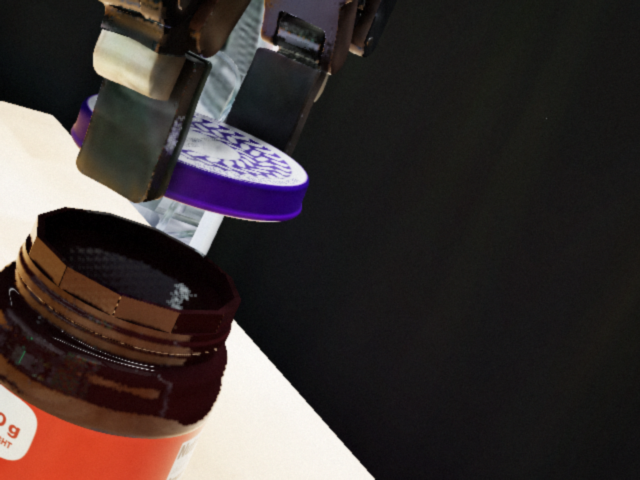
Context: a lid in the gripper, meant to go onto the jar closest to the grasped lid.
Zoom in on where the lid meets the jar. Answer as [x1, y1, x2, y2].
[0, 0, 390, 390]
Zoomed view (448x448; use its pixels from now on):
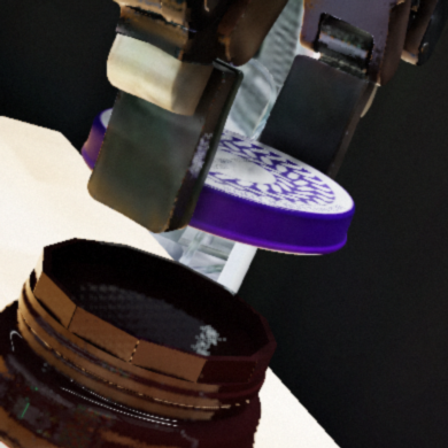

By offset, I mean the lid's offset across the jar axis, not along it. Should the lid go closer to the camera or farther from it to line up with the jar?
Closer

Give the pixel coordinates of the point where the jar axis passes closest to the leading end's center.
(204, 199)

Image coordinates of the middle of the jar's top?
(162, 296)

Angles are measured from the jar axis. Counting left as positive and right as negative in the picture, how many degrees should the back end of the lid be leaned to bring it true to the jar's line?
-4°

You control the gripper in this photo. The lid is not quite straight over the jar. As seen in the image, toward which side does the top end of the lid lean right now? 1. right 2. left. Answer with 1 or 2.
2

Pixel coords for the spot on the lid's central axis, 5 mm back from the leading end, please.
(223, 176)

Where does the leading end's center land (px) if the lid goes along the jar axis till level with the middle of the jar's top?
(176, 289)

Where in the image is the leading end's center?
(217, 195)

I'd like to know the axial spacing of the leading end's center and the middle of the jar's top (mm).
26.1 mm

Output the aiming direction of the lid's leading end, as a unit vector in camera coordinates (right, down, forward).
[-0.36, 0.89, 0.27]

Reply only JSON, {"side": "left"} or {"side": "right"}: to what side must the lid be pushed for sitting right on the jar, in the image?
{"side": "left"}

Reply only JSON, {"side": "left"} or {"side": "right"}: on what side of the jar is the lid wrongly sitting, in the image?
{"side": "right"}

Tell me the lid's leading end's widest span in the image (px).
280 px

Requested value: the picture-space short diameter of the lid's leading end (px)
71 px

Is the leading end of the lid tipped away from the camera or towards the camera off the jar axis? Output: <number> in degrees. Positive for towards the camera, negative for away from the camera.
-1

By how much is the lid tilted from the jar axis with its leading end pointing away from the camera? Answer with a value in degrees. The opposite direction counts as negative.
1

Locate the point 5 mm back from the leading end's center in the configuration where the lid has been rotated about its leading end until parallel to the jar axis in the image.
(225, 176)
